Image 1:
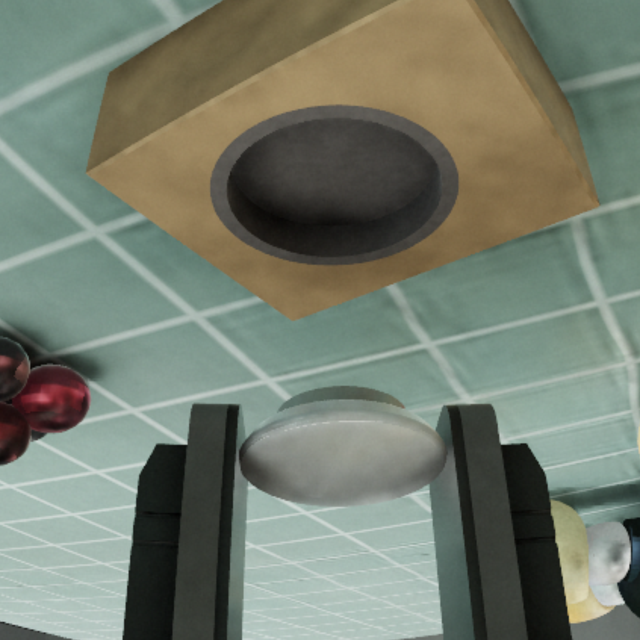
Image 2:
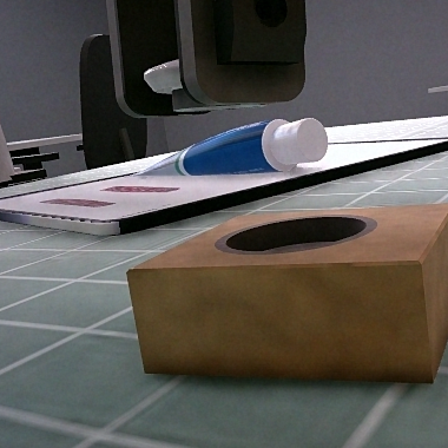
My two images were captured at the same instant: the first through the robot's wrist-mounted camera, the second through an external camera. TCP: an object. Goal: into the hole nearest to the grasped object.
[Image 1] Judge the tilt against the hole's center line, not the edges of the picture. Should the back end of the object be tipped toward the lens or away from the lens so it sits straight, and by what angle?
Away from the lens, 5°
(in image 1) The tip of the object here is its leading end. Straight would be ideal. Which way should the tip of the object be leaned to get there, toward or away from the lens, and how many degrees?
Toward the lens, 5°
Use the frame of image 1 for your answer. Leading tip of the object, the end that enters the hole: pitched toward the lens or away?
Away
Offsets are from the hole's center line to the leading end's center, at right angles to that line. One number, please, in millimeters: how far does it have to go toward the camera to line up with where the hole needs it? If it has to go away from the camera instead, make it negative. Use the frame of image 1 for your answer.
+14.8 mm
